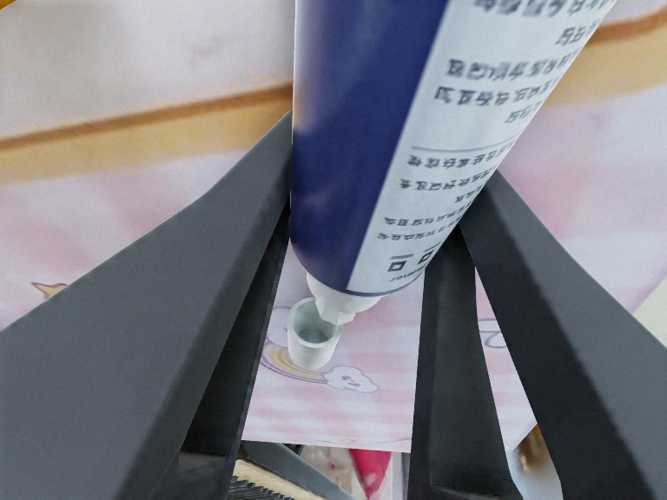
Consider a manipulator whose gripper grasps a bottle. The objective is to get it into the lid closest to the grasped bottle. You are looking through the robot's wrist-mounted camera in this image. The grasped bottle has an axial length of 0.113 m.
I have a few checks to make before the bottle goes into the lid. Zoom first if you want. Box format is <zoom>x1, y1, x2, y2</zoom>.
<zoom>250, 190, 440, 380</zoom>
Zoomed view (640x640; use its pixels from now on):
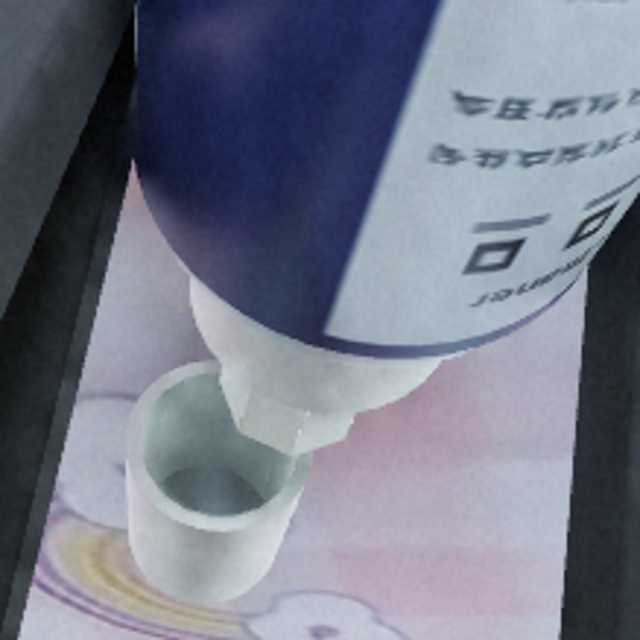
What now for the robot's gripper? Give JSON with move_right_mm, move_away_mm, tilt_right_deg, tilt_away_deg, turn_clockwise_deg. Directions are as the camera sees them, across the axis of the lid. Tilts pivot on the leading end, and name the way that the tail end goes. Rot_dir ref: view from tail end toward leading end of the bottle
{"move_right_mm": -5.7, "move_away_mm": -4.1, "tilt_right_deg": -1, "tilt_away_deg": 7, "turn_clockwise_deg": 0}
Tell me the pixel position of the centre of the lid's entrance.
[219, 441]
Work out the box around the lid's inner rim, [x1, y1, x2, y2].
[141, 372, 298, 516]
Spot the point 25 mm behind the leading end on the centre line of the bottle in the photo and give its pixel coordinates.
[333, 264]
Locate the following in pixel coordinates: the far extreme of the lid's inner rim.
[235, 373]
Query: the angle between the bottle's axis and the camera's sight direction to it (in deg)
23
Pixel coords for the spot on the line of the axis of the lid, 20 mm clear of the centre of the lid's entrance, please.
[238, 335]
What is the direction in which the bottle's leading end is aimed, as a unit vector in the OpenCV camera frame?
[-0.12, 0.51, 0.85]
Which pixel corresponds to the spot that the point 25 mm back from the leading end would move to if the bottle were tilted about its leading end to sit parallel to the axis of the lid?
[332, 232]
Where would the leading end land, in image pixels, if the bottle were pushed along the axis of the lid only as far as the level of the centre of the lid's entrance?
[284, 417]
